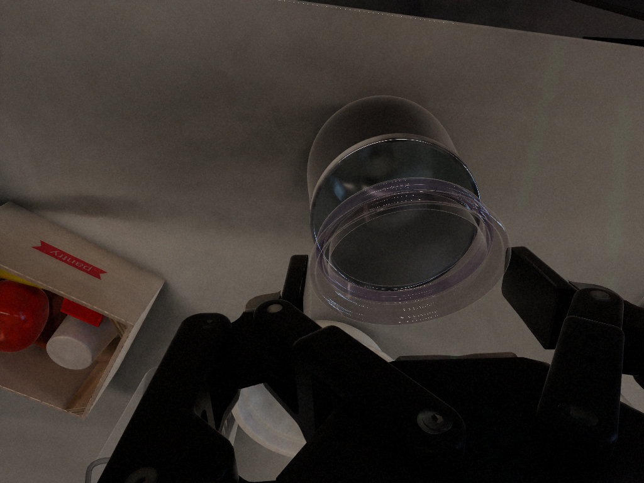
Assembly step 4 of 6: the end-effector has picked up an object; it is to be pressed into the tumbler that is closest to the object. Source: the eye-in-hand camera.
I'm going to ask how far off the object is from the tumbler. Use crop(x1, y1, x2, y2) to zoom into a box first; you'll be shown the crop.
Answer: crop(250, 30, 540, 320)
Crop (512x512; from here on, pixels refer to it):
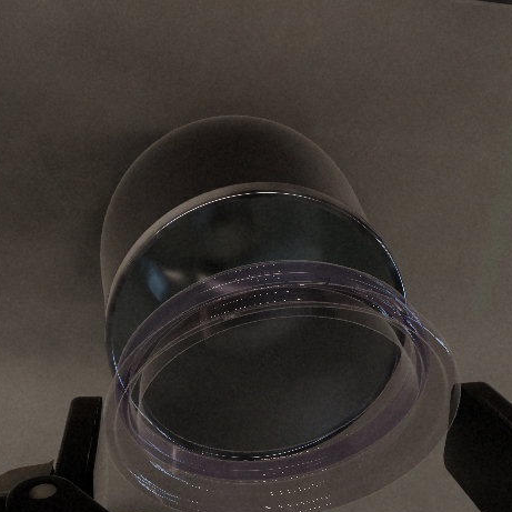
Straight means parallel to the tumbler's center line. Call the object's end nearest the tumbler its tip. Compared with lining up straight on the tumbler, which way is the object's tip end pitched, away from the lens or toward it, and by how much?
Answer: Toward the lens, 18°
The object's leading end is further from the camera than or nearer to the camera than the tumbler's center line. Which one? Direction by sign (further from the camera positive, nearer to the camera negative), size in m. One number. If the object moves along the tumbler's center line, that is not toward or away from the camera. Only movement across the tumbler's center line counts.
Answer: 0.000
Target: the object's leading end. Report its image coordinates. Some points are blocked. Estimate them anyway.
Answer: [265, 373]
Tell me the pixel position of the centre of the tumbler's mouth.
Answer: [254, 340]
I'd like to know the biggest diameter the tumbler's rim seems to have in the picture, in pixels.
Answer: 288
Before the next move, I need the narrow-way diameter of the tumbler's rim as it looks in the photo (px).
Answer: 251
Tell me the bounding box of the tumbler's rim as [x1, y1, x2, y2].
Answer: [111, 198, 400, 456]
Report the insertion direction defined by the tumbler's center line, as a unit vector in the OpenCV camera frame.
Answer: [0.03, -0.48, 0.88]
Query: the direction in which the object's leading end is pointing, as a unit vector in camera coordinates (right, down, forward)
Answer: [-0.02, -0.73, 0.68]
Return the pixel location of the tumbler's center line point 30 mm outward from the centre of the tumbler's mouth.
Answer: [271, 398]
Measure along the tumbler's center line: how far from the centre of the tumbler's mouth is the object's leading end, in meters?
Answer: 0.018 m
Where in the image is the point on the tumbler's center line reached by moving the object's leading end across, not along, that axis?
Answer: [264, 373]
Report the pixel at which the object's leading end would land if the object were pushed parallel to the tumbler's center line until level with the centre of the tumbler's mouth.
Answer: [255, 340]
